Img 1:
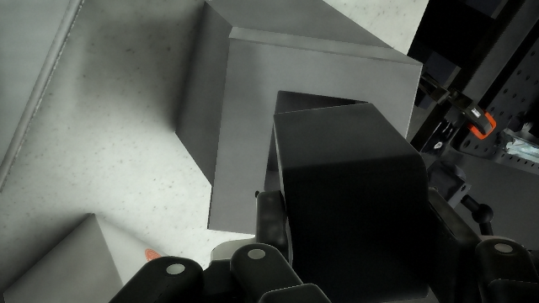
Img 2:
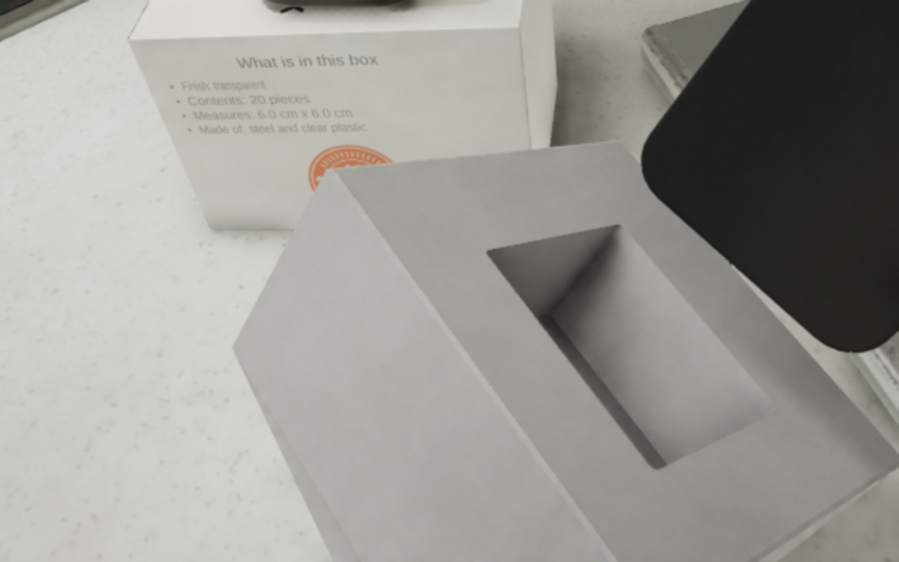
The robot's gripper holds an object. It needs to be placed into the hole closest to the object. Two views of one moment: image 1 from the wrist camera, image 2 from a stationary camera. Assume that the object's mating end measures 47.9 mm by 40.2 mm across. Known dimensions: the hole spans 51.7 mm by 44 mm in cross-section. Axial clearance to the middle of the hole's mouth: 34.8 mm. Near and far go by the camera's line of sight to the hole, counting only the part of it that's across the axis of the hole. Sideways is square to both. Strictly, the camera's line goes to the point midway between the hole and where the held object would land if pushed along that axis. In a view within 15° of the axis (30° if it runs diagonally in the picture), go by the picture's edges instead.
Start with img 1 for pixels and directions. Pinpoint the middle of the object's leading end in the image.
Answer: (325, 158)
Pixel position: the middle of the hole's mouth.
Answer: (315, 147)
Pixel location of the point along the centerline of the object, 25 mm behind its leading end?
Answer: (333, 180)
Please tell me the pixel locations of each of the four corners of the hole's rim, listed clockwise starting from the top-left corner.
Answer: (278, 89), (369, 101), (349, 201), (263, 190)
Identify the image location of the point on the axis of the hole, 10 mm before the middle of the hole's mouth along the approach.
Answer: (317, 154)
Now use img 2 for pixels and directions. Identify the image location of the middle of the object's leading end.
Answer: (773, 231)
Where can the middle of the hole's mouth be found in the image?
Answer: (635, 332)
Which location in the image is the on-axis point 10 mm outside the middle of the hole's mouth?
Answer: (665, 298)
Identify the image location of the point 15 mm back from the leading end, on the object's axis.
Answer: (831, 168)
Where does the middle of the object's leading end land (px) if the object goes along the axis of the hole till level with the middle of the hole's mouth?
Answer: (656, 356)
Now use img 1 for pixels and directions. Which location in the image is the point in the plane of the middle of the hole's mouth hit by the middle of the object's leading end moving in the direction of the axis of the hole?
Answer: (316, 135)
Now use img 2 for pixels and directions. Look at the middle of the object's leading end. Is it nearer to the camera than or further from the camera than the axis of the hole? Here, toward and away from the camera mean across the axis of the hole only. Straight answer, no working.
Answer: Nearer
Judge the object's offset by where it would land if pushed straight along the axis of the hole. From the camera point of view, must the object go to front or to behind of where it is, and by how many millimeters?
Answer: To behind, 1.2 mm
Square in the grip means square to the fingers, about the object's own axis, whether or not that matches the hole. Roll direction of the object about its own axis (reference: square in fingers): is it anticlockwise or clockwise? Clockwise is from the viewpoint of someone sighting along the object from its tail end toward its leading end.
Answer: Anticlockwise
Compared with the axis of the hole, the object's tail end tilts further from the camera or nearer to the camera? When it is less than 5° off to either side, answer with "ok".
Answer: ok
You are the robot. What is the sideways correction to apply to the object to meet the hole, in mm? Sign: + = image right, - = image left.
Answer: -6.1 mm
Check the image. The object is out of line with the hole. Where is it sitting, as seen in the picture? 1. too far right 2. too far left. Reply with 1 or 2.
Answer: 1
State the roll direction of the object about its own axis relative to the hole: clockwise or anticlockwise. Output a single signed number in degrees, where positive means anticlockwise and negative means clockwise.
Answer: 14
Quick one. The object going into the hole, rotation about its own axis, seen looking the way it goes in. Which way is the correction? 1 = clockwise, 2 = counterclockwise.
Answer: 1
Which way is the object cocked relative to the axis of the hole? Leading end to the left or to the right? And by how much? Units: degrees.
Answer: 0°
